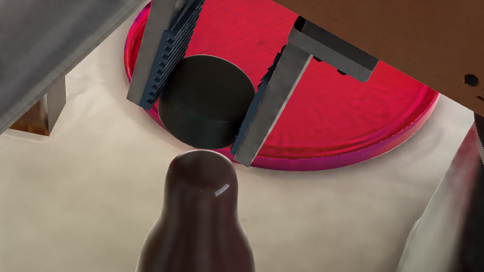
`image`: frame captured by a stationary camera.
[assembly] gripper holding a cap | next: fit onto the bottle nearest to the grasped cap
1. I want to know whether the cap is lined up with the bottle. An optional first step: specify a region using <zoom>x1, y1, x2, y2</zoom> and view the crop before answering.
<zoom>100, 30, 310, 240</zoom>
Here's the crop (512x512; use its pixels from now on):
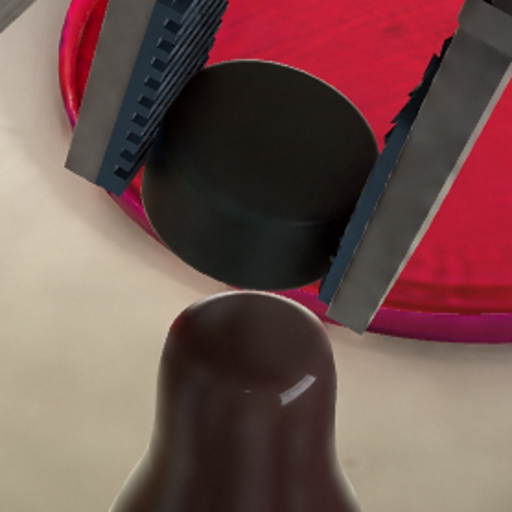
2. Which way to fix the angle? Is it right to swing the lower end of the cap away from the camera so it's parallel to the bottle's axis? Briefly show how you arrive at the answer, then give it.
Lower end at (247, 208)
10 mm back along its center line: (265, 161)
If it were straight, that would be at (250, 154)
The difference has a component of 4.6 px towards the camera
At about 4.55 px/mm, that's 4.6 / 4.55 = 1.0 mm
Its back end leans asin(1.0 / 10) = 6° that way, so its lower end points away from the camera
Answer: No
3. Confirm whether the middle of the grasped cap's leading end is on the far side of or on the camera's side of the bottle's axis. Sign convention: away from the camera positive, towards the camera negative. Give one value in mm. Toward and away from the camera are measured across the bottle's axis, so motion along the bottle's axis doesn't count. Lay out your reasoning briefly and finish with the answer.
Lower end at (247, 208), bottle at (249, 335)
Gap along the axis ≈ 26.9 mm
Pushed straight on, it lands at (239, 346)
Its miss has a component of 11.0 px towards the camera
Scale that way ≈ 4.6 px/mm
Offset = 11.0 / 4.6 = 2.4 mm
Answer: -2.4
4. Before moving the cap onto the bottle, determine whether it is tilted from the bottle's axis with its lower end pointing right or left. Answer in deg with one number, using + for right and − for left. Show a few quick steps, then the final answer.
Lower end at (247, 208)
10 mm back along its center line: (265, 161)
If it were straight, that would be at (250, 154)
The difference has a component of 15.4 px right
At about 7.13 px/mm, that's 15.4 / 7.13 = 2.2 mm
Its back end leans asin(2.2 / 10) = 13° that way, so its lower end points left
Answer: -13
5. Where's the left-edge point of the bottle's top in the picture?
(177, 331)
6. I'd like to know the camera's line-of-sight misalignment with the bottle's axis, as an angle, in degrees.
47 deg
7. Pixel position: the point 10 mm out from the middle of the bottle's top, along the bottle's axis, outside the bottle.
(252, 285)
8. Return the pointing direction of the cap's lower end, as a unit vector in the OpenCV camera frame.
[-0.28, 0.65, 0.71]
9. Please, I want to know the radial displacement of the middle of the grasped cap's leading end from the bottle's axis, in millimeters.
2.8 mm
